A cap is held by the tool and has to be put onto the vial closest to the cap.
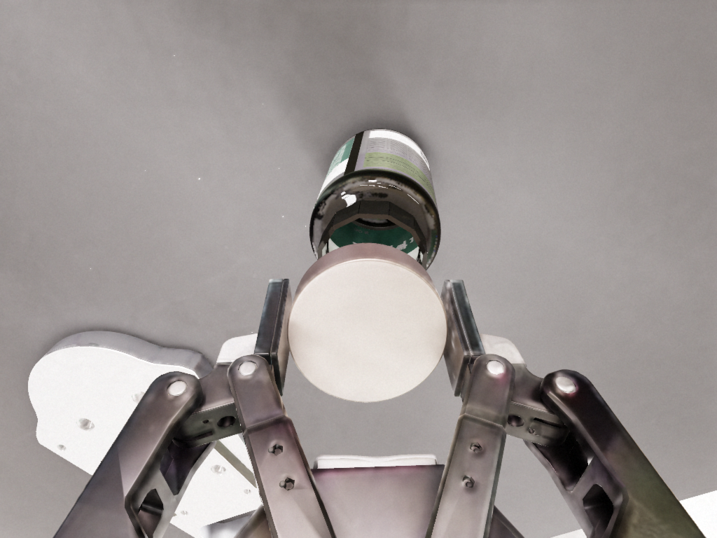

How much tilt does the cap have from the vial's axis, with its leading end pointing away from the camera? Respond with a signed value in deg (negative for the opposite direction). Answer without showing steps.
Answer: 10

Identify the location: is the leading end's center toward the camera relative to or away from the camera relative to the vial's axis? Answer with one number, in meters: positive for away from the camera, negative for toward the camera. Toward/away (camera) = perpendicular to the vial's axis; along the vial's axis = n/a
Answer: 0.002

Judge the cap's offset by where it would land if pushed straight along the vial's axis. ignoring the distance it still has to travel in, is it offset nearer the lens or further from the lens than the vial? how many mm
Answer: further from the lens, 2 mm

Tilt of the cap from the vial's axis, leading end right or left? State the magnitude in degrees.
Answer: Left, 4 deg

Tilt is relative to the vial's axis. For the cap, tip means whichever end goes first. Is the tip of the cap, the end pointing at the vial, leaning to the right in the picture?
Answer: No

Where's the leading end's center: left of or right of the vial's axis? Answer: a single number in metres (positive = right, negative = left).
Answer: 0.000

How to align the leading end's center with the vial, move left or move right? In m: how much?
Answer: 0.000 m
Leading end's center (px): [366, 312]
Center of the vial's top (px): [371, 264]
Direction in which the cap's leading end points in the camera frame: [-0.02, -0.35, 0.94]
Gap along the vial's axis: 0.033 m
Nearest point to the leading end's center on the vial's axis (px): [367, 307]
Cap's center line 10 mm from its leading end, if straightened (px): [364, 328]
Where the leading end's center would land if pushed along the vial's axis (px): [370, 268]
